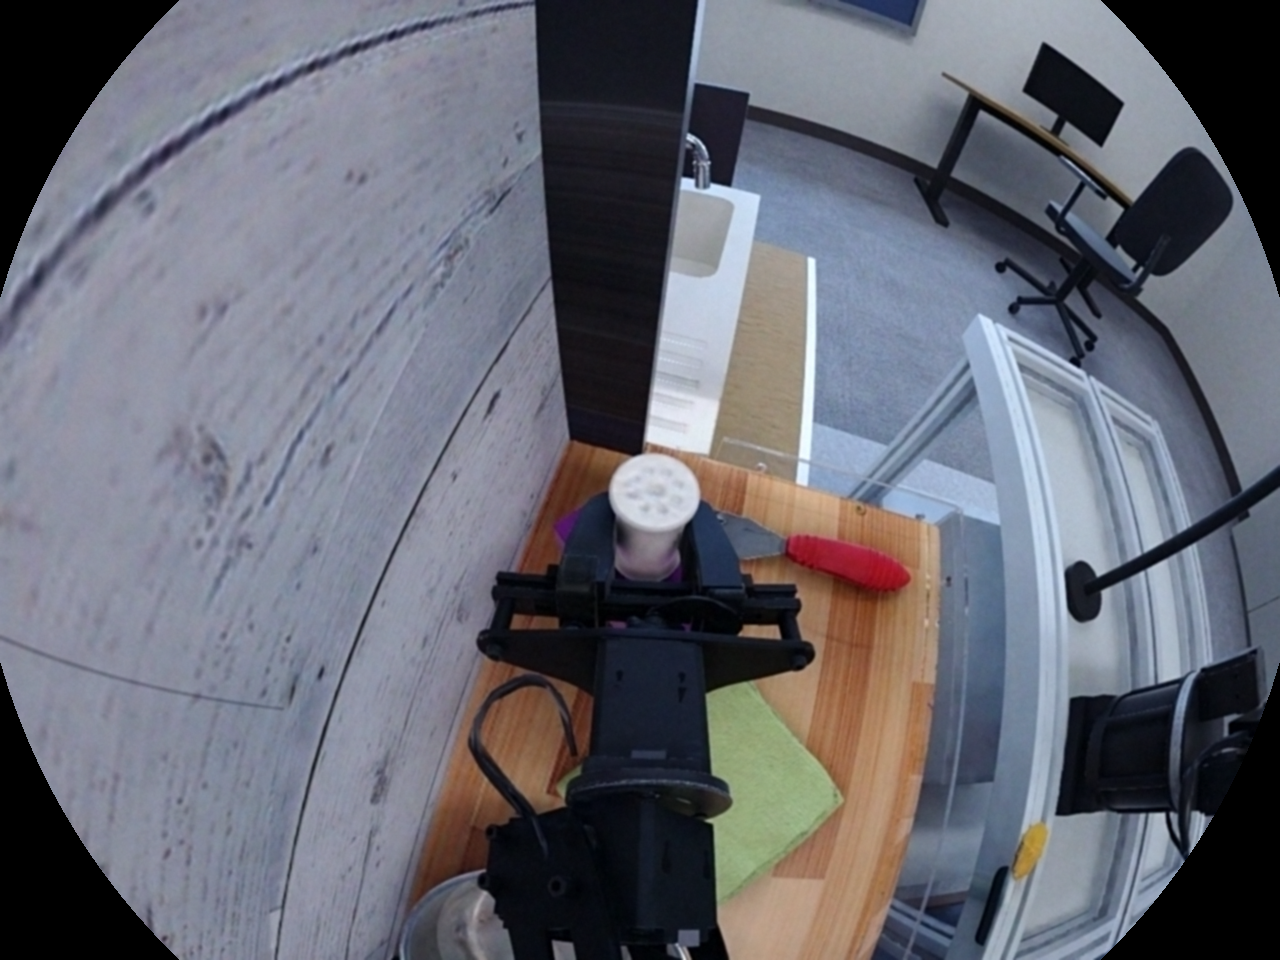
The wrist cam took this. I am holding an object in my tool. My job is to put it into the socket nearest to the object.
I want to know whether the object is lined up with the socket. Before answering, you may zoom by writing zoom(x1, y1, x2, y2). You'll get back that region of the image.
zoom(540, 450, 720, 630)
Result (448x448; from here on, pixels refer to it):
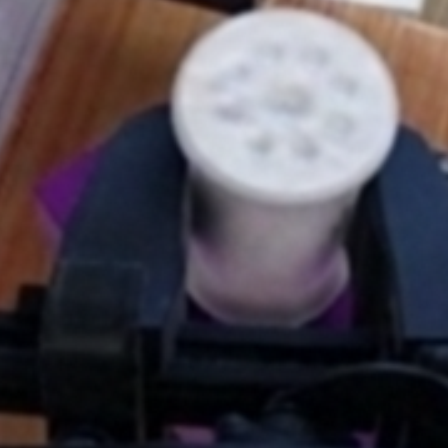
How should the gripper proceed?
Swing the object's rear end 4° toward the viewer, pivoting on its leading end. Shift the object 2 mm away from the viewer. Then slide it straight in.
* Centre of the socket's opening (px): x=264, y=243
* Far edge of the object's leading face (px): x=280, y=173
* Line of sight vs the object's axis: 24°
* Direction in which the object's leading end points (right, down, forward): [-0.05, 0.53, 0.85]
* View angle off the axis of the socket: 20°
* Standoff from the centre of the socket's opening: 3 mm
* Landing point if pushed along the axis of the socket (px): x=262, y=255
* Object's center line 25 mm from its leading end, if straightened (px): x=275, y=195
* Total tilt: 4°
